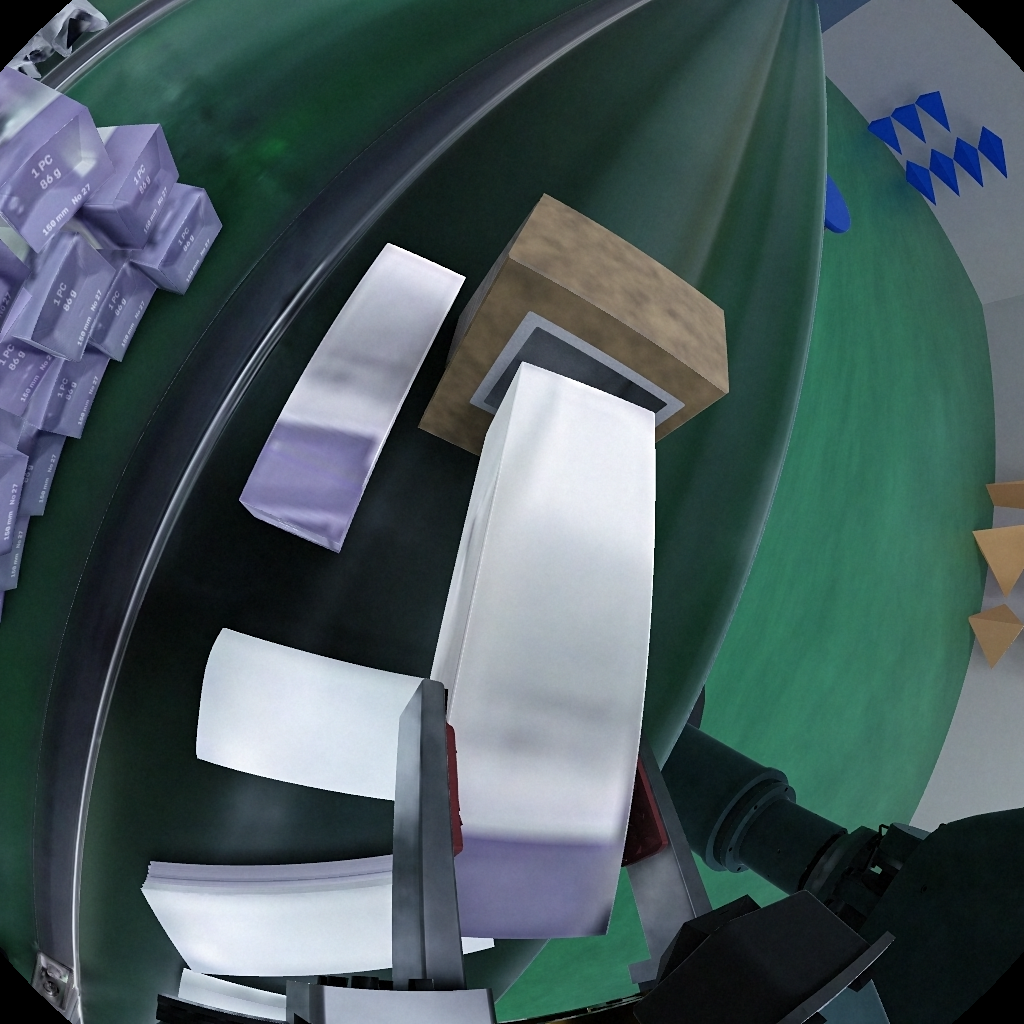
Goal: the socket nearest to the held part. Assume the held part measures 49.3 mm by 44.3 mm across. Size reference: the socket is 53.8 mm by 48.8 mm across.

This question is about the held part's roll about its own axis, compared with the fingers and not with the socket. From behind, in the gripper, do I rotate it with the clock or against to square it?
with
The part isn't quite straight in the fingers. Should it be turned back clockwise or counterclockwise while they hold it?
It should be turned back clockwise, 9.5 degrees.
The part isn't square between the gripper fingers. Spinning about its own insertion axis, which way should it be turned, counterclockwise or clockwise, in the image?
clockwise
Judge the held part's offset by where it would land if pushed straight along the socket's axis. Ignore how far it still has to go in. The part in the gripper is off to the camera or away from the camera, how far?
Away from the camera, 2.1 mm.
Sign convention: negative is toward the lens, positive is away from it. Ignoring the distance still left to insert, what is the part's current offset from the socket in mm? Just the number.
2.1
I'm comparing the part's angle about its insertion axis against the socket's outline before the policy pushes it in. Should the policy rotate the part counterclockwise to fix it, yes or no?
No.
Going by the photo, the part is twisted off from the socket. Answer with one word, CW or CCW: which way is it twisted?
CCW
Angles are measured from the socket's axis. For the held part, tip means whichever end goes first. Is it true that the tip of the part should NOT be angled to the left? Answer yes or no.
yes
